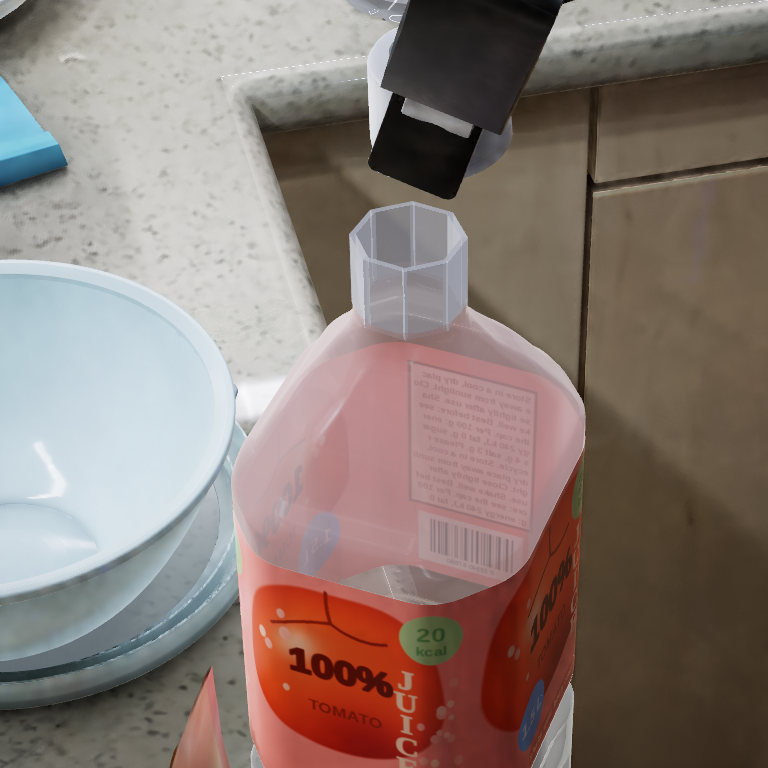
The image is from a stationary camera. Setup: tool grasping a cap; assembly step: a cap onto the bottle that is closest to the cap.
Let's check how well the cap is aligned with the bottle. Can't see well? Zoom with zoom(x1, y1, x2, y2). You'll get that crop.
zoom(280, 10, 620, 350)
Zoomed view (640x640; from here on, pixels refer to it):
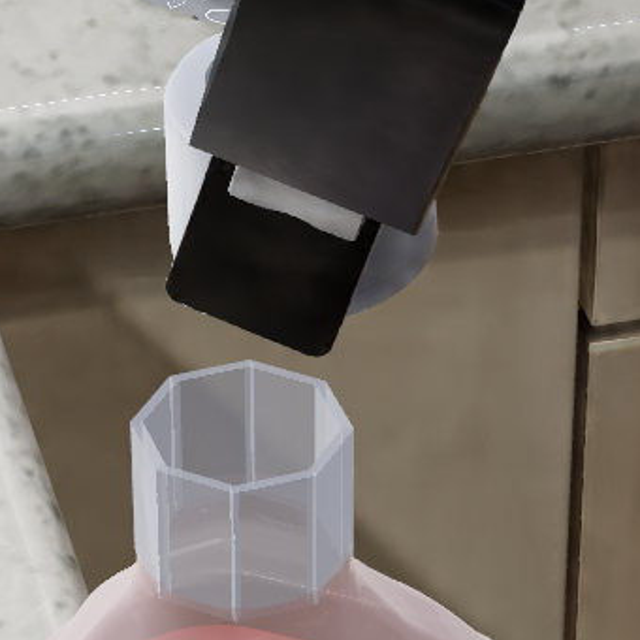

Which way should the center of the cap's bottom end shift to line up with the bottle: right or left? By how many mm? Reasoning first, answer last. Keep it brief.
Bottom at (304, 238), bottle at (242, 424)
Gap along the axis ≈ 19.4 mm
Pushed straight on, it lands at (305, 368)
Its miss has a component of 63.6 px right
Scale that way ≈ 8.06 px/mm
Offset = 63.6 / 8.06 = 7.9 mm
Answer: 7.9 mm left

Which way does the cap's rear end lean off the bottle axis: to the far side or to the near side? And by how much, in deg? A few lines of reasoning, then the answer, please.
If it were straight, the cap would be seen about 56° from end-on
It's seen about 51° from end-on
Its rear end leans 56 - 51 = 5° to the near side, so its bottom points to the far side
Answer: 5 degrees to the near side

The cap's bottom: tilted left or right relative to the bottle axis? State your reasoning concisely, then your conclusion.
Bottom at (304, 238)
10 mm back along its center line: (297, 174)
If it were straight, that would be at (304, 170)
The difference has a component of 7.4 px left
At about 8.29 px/mm, that's 7.4 / 8.29 = 0.9 mm
Its rear end leans asin(0.9 / 10) = 5° that way, so its bottom points right
Answer: right

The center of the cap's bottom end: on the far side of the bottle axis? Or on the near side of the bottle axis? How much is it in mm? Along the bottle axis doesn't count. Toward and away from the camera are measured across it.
11.7 mm to the far side
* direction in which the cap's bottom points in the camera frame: [0.11, 0.71, 0.70]
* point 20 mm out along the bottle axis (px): (240, 291)
